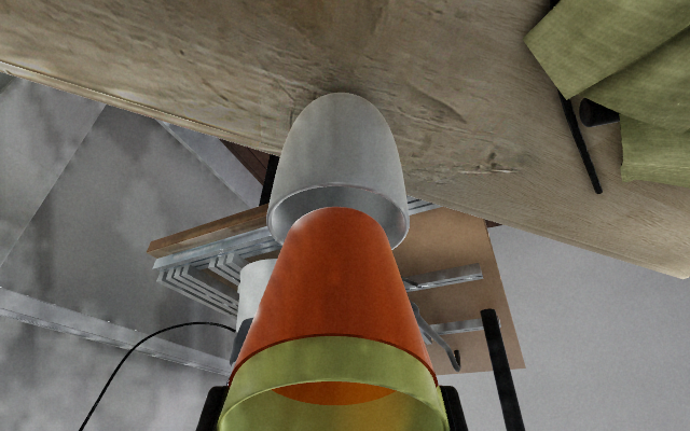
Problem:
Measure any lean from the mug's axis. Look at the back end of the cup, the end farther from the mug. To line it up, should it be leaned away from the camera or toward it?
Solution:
Away
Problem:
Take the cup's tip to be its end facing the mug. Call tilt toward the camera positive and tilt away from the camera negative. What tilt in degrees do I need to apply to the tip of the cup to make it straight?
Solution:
+20°
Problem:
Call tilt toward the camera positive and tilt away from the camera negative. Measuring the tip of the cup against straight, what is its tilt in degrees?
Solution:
-20°
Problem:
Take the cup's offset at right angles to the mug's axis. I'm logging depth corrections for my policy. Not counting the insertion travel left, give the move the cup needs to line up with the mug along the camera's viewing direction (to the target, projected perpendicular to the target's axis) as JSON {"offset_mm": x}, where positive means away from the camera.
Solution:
{"offset_mm": 14.9}
